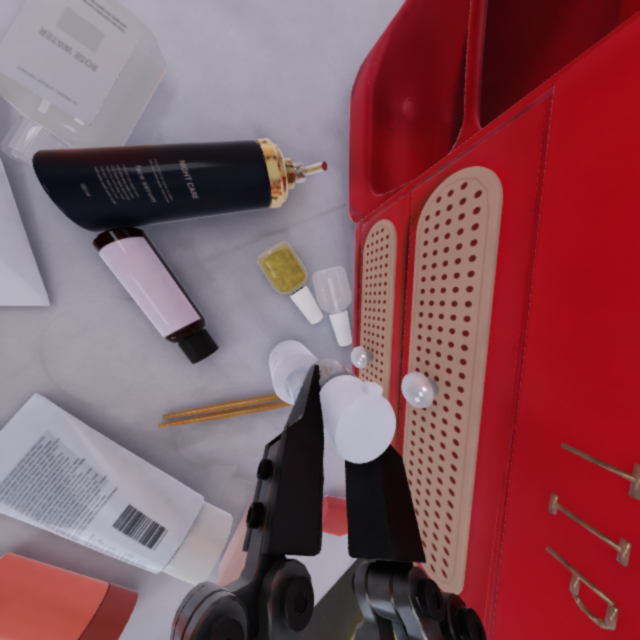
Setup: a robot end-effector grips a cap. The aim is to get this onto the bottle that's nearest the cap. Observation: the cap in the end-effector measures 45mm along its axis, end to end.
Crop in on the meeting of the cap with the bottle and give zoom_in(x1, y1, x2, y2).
zoom_in(240, 300, 400, 460)
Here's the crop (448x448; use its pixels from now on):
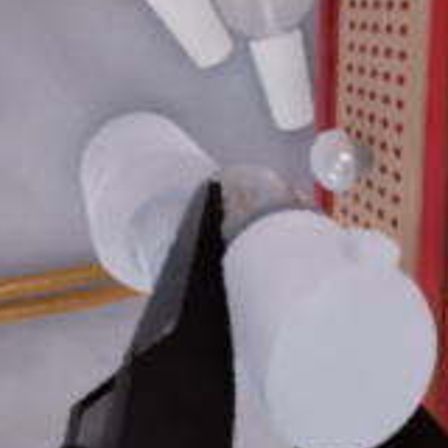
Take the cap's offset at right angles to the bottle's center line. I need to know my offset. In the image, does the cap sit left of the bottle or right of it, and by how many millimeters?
Right of it, 5.2 mm
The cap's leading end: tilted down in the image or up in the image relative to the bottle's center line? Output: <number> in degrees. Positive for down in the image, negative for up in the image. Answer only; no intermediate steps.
1.2
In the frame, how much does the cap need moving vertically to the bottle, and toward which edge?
14.3 mm, toward the bottom edge
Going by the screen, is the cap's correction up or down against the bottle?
The correction is down on the screen.
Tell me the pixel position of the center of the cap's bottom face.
[235, 226]
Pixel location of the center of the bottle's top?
[193, 269]
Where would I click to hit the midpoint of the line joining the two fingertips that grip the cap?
[264, 206]
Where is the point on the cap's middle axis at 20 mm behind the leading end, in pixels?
[275, 272]
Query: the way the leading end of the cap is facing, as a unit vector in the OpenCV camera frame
[-0.30, -0.08, 0.95]
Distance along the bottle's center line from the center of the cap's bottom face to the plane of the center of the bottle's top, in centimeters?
1.32 cm
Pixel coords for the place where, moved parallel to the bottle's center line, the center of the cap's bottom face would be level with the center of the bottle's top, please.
[216, 202]
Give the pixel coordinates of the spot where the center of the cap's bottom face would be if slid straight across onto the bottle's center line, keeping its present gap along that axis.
[210, 301]
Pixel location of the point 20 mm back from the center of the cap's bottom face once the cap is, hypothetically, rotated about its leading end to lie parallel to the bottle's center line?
[275, 275]
